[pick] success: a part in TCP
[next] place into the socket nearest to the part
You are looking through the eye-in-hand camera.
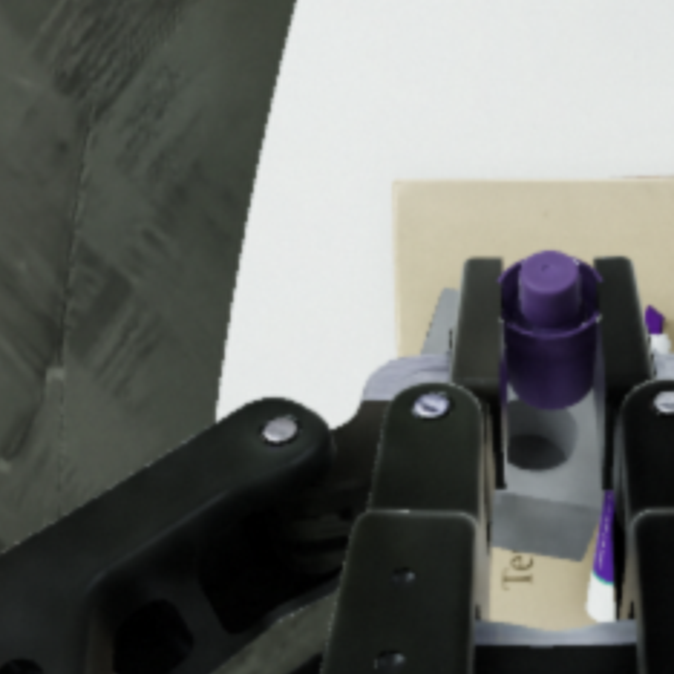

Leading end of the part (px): [551, 374]
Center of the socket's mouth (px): [534, 432]
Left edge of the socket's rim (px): [490, 425]
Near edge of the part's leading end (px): [545, 411]
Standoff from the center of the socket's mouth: 30.8 mm
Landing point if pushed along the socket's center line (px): [537, 454]
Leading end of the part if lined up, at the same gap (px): [547, 350]
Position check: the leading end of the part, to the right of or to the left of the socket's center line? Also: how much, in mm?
Right, 1.5 mm
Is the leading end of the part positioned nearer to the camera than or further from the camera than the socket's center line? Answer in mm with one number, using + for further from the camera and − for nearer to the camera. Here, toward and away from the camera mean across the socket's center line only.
-5.4
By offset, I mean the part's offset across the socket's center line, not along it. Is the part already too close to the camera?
Yes
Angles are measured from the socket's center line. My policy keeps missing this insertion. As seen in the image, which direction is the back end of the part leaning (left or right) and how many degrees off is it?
Left, 6.1 degrees
